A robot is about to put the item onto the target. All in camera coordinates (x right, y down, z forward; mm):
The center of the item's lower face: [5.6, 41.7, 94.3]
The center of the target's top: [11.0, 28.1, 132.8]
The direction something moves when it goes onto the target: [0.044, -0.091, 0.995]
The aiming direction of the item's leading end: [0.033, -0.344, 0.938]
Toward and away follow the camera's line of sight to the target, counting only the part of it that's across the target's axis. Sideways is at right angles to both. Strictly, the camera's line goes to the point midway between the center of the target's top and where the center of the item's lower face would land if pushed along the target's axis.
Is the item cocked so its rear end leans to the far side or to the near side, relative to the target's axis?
Far side
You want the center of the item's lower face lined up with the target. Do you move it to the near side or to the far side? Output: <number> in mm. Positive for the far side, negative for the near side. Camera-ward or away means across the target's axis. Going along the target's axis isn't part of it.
-9.7
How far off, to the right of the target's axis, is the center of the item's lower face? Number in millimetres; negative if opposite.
-4.4
